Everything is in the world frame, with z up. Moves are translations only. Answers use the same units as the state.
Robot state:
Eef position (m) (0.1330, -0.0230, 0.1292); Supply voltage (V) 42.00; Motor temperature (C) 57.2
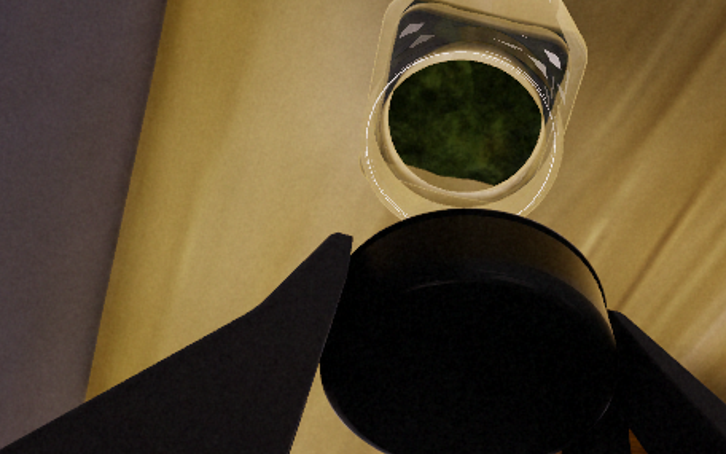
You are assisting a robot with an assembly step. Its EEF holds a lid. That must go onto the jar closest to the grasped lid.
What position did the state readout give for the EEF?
(0.1330, -0.0230, 0.1292)
